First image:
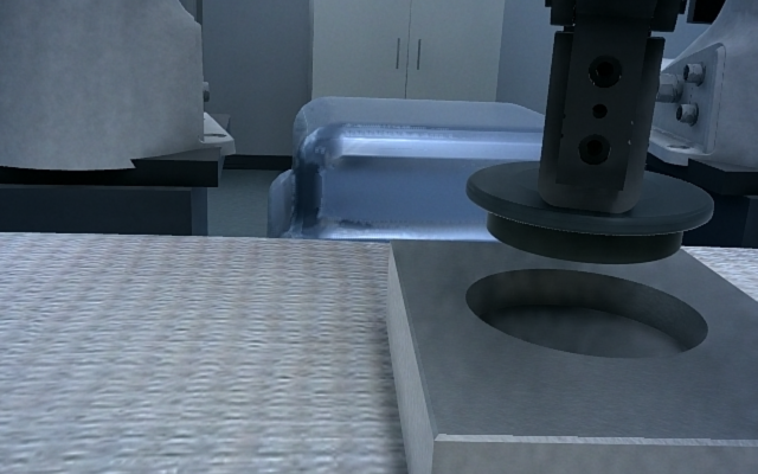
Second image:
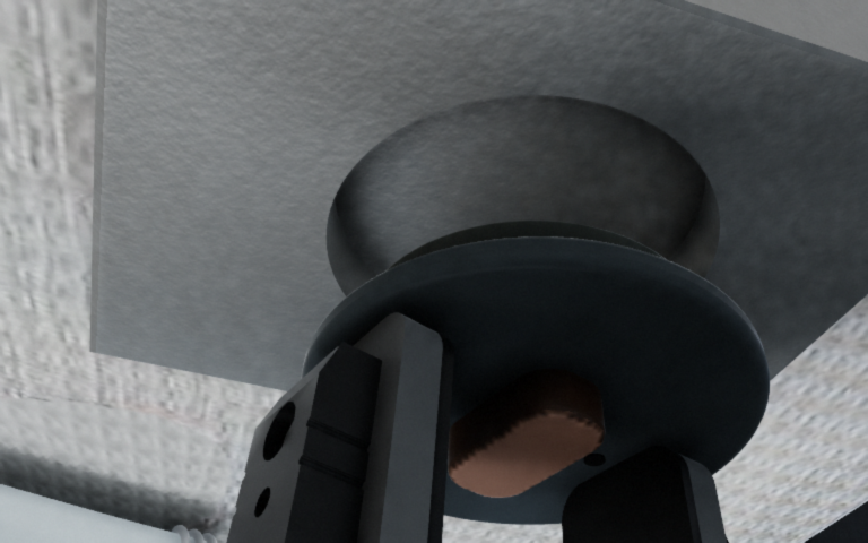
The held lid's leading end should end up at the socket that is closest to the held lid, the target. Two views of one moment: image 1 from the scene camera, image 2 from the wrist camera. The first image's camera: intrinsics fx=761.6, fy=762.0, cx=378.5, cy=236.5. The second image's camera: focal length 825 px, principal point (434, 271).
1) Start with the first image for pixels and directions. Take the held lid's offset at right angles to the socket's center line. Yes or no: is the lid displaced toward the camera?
Yes

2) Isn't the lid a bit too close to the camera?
Yes

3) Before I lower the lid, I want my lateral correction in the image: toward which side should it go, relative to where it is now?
The right.
